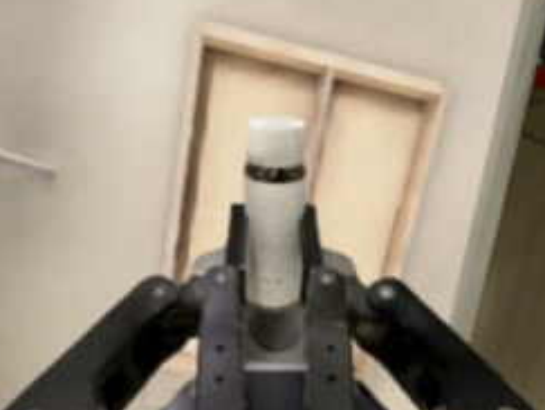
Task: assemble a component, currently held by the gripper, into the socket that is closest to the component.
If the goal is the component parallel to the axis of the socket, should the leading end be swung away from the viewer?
yes
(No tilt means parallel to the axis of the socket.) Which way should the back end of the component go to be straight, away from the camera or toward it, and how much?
Toward the camera, 10.4 degrees.
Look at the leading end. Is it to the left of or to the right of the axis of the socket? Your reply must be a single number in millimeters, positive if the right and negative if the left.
-6.2
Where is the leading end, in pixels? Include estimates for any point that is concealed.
[272, 297]
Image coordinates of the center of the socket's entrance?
[274, 329]
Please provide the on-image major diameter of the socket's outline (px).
54
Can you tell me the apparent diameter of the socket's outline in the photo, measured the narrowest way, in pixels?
43
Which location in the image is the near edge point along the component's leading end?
[265, 313]
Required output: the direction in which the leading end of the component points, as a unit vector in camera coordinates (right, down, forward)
[-0.03, 0.84, 0.54]
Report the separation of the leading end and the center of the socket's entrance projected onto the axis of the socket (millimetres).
21.0
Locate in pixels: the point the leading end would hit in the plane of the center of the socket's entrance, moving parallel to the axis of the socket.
[263, 324]
